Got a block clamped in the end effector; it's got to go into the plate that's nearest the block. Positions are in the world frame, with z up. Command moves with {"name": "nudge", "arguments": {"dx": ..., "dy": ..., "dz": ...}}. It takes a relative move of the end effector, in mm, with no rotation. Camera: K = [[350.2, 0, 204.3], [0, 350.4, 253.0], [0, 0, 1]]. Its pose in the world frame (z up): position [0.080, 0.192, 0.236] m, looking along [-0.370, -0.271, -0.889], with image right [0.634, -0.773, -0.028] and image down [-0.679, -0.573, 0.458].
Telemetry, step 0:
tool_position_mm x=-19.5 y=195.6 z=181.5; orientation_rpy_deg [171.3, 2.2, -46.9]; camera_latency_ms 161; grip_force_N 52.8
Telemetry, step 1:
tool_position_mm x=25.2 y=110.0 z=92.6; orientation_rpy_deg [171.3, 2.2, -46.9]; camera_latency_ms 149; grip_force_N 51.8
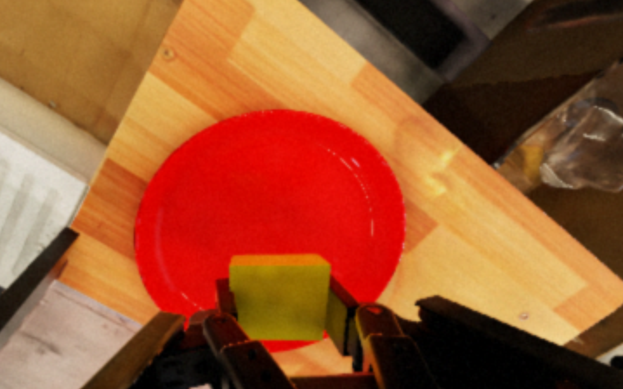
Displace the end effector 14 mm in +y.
{"name": "nudge", "arguments": {"dx": 0.0, "dy": 14.0, "dz": 0.0}}

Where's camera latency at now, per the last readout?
149 ms

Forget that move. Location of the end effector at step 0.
x=-19.5 y=195.6 z=181.5

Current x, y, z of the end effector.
x=25.2 y=110.0 z=92.6
